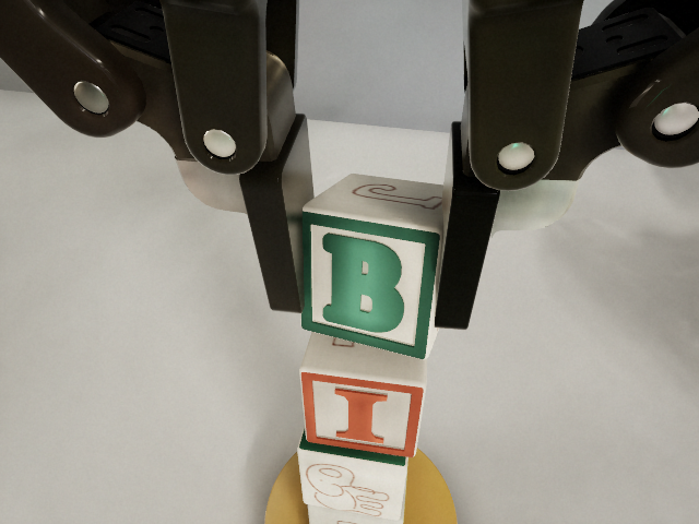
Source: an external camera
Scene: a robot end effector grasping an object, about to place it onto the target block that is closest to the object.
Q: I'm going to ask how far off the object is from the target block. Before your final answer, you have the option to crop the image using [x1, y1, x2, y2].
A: [260, 110, 610, 460]
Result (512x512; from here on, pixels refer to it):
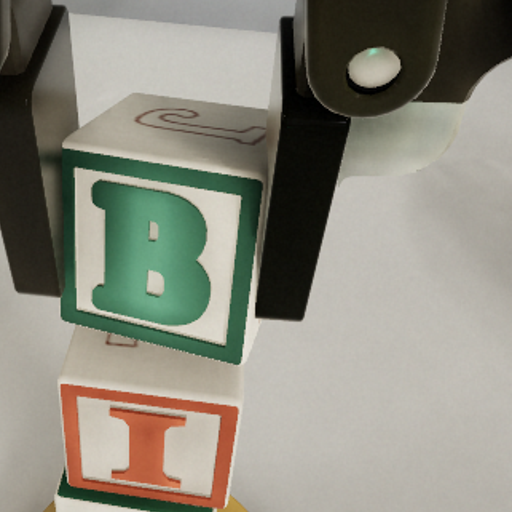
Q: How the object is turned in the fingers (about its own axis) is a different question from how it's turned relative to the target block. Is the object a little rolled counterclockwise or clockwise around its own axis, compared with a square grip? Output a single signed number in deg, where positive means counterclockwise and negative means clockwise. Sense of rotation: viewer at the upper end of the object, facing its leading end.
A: -13
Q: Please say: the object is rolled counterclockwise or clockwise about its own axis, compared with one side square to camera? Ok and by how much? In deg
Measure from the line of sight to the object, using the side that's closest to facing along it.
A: 16 deg clockwise
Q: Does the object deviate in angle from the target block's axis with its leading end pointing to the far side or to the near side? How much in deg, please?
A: 10 deg to the near side
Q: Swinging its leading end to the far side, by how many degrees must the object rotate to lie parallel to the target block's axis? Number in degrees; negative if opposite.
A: +10
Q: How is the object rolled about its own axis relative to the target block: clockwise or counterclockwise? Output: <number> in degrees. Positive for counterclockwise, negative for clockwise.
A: -12
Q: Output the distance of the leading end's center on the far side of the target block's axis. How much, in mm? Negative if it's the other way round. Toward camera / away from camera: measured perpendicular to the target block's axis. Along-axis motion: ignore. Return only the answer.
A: +0.3
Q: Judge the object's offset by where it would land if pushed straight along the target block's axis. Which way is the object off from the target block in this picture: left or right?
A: right
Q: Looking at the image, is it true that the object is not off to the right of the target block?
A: No
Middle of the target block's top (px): [160, 325]
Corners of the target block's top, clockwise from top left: [93, 261], [248, 278], [244, 406], [54, 381]
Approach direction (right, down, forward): [0.00, 0.81, 0.59]
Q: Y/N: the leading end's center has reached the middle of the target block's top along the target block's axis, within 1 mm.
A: No
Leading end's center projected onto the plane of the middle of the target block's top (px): [175, 324]
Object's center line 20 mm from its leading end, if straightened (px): [182, 199]
